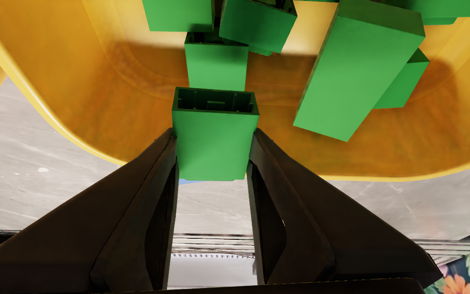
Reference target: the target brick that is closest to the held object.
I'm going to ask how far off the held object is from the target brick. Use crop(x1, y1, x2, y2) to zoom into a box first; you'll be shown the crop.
crop(110, 0, 300, 190)
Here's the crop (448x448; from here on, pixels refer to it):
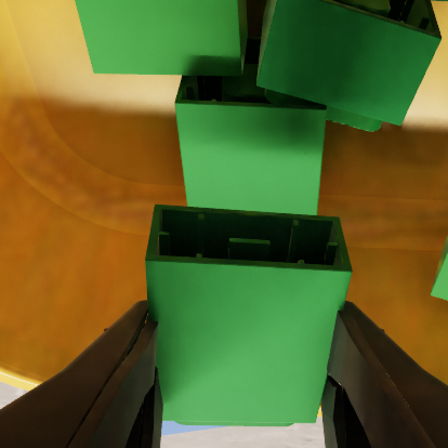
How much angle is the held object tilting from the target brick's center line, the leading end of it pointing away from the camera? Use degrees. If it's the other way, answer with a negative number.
+8
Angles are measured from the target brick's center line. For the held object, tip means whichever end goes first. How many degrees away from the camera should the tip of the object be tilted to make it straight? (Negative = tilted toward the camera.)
-8°
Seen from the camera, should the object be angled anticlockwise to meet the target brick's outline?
Yes
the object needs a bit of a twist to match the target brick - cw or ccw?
ccw
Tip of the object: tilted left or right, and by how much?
Left by 4°
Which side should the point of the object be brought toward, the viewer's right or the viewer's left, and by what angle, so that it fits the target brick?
The viewer's right, 4°
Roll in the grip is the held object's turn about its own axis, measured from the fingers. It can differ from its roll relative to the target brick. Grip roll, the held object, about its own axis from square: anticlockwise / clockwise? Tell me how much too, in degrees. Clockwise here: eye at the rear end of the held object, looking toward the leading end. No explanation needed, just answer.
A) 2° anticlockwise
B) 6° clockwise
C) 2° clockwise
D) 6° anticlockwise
C
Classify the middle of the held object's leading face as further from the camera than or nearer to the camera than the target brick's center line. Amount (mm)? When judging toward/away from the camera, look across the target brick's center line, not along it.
Nearer, 0.7 mm
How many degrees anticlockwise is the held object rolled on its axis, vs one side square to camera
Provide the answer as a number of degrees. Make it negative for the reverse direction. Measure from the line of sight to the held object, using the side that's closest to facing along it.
-5
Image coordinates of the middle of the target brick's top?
(252, 183)
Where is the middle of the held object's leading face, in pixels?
(241, 296)
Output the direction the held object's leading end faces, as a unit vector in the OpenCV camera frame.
[-0.08, -0.70, 0.71]
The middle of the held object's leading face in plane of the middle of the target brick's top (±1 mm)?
No
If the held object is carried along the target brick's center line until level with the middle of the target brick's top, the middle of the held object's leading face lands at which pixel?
(252, 180)
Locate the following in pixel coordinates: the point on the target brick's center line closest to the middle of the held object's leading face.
(241, 298)
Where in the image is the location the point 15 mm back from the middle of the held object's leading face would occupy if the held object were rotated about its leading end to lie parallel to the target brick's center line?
(235, 357)
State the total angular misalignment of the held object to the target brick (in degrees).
9°
